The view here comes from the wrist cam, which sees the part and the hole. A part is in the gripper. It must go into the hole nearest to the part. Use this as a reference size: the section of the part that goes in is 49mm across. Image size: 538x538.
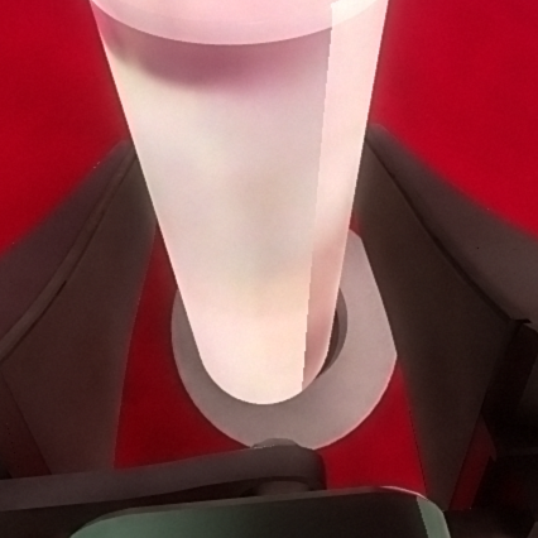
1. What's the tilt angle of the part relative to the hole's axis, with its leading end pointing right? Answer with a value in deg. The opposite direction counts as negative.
1
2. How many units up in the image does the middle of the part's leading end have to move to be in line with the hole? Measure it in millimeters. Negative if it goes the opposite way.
7.4
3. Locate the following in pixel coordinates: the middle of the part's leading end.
(263, 331)
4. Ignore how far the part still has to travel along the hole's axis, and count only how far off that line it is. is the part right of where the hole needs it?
no
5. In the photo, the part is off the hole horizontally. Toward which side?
The left side
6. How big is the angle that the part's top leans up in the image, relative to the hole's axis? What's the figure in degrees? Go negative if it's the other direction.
14
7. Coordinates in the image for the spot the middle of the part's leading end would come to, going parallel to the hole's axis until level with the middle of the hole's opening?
(263, 335)
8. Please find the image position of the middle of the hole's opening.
(285, 315)
